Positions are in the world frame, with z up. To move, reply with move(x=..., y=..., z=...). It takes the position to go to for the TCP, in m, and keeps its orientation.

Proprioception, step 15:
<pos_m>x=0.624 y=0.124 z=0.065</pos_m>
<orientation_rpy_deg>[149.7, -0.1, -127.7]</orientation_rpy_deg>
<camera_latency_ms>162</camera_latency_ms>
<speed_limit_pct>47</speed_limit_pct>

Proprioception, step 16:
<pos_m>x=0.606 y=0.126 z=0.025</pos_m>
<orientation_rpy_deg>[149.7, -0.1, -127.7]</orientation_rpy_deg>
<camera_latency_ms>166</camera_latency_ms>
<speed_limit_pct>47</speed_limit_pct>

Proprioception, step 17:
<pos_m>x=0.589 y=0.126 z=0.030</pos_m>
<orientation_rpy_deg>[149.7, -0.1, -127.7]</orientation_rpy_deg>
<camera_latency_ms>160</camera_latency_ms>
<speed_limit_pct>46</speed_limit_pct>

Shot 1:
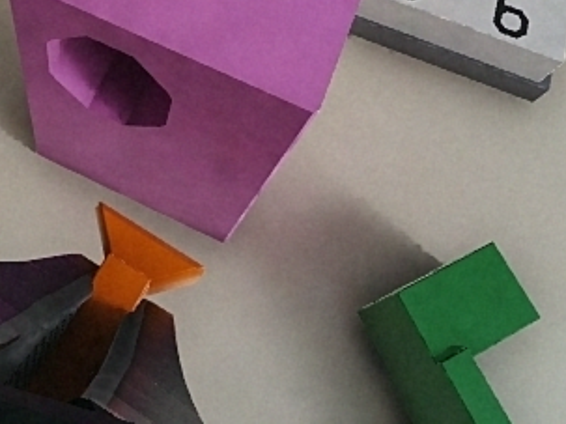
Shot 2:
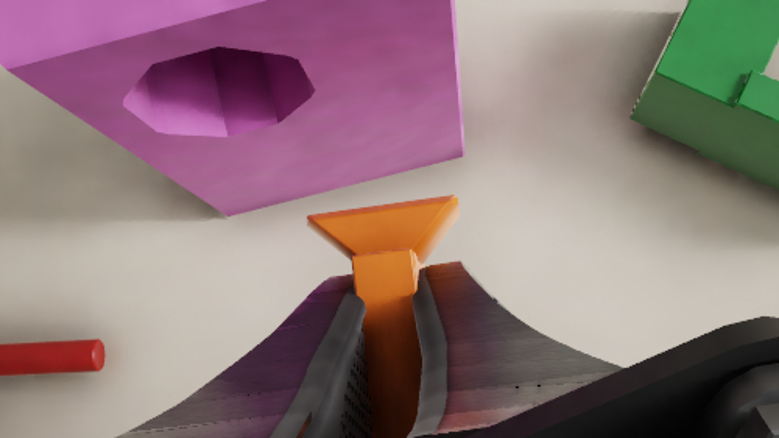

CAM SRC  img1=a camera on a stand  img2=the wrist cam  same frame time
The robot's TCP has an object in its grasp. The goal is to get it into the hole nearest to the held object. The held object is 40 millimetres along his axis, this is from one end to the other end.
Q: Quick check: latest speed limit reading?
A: 46%
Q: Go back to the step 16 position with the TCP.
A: move(x=0.606, y=0.126, z=0.025)
